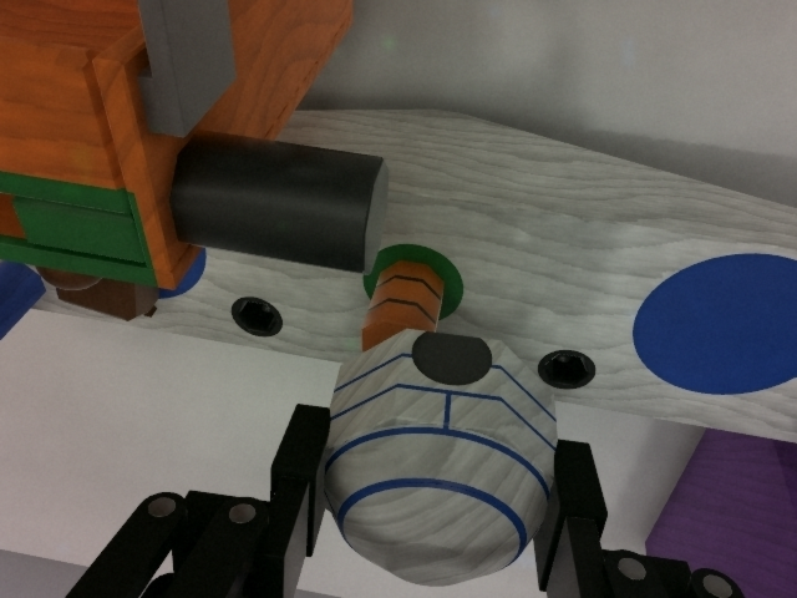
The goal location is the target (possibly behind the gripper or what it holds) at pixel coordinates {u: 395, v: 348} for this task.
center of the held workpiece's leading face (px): (441,406)
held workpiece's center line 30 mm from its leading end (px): (428,560)
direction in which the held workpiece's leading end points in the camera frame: [0.12, -0.65, 0.75]
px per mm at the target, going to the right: 4.7

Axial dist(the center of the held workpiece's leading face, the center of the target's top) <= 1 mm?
no
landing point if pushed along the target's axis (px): (453,342)

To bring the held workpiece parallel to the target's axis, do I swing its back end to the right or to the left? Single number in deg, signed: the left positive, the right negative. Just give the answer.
4

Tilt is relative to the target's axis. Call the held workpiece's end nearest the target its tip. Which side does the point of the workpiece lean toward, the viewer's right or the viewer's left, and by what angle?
The viewer's left, 4°

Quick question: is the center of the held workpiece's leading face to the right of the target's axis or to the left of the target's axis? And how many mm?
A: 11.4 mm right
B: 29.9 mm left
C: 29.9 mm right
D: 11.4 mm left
A

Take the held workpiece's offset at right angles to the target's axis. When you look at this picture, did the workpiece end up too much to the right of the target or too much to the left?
right

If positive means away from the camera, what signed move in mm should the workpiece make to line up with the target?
+5.4 mm

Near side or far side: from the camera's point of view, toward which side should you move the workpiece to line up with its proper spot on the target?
Far side
